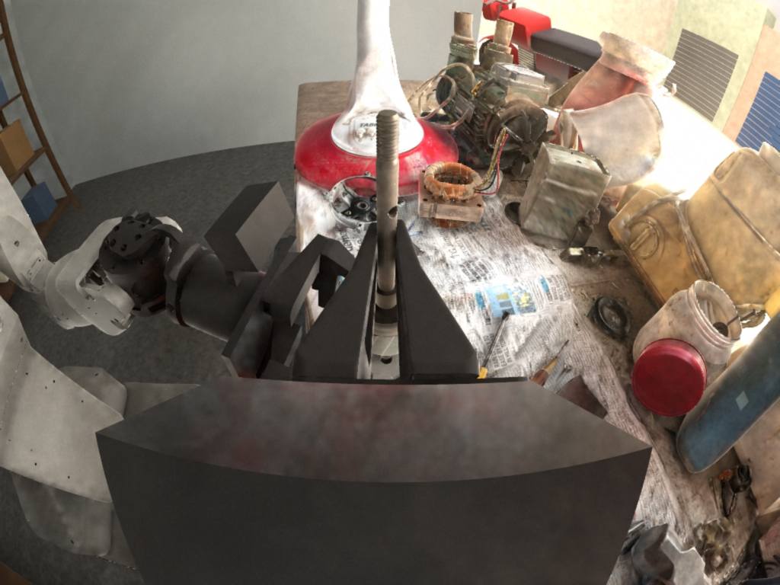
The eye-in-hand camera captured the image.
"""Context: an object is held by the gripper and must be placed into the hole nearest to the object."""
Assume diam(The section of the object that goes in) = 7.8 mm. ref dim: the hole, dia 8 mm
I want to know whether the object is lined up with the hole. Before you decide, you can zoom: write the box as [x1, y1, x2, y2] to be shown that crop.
[330, 300, 430, 400]
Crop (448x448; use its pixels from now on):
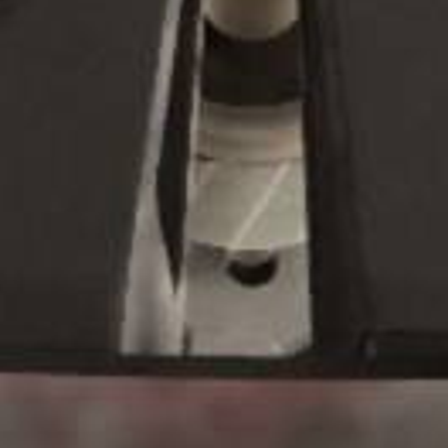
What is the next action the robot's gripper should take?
Move the object 1.9 mm nearer to the camera. Then slide it straight in.
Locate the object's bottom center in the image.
[250, 243]
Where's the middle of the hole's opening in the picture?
[252, 263]
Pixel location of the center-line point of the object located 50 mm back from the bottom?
[251, 67]
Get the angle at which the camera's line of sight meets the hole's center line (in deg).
27°
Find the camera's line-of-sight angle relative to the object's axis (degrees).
27°
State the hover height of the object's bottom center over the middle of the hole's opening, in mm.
3.1 mm
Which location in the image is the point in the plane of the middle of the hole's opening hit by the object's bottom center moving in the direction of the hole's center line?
[249, 252]
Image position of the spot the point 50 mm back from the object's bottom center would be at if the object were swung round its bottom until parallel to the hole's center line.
[262, 60]
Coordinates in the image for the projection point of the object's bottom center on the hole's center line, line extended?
[252, 254]
